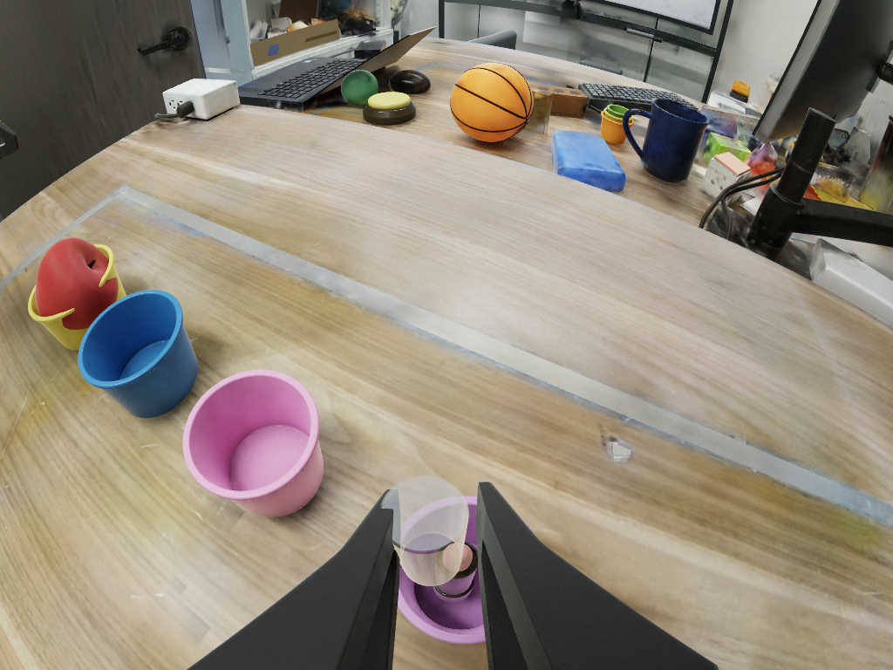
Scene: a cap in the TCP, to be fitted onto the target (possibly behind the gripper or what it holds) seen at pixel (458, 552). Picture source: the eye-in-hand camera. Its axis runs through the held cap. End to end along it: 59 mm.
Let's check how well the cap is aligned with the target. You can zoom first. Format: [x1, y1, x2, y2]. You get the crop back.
[370, 480, 510, 620]
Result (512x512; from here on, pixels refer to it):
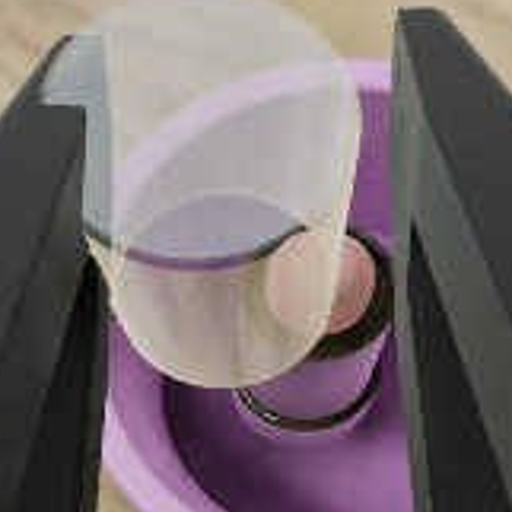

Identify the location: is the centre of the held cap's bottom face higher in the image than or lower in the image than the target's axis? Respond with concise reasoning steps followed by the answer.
Leading end at [224, 290], target at [322, 266]
Gap along the axis ≈ 1.2 mm
Pushed straight on, it lands at [224, 293]
Its miss has a component of 27.1 px down in the image
Scale that way ≈ 9.97 px/mm
Offset = 27.1 / 9.97 = 2.7 mm
Final answer: lower

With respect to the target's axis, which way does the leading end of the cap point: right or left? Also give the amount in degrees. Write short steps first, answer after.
Leading end at [224, 290]
50 mm back along its center line: [213, 155]
If it were straight, that would be at [222, 127]
The difference has a component of 9.1 px left
At about 15.27 px/mm, that's 9.1 / 15.27 = 0.6 mm
Its top leans asin(0.6 / 50) = 1° that way, so its leading end points right
Final answer: 1° right

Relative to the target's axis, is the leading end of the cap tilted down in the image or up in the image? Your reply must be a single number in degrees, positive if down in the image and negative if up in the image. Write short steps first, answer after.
Leading end at [224, 290]
50 mm back along its center line: [213, 155]
If it were straight, that would be at [222, 127]
The difference has a component of 27.6 px down in the image
At about 14.14 px/mm, that's 27.6 / 14.14 = 2.0 mm
Its top leans asin(2.0 / 50) = 2° that way, so its leading end points up in the image
Final answer: -2

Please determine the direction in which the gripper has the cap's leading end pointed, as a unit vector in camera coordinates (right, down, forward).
[-0.02, 0.63, 0.78]

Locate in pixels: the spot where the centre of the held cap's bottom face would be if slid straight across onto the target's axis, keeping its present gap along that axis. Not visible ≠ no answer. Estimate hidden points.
[323, 263]
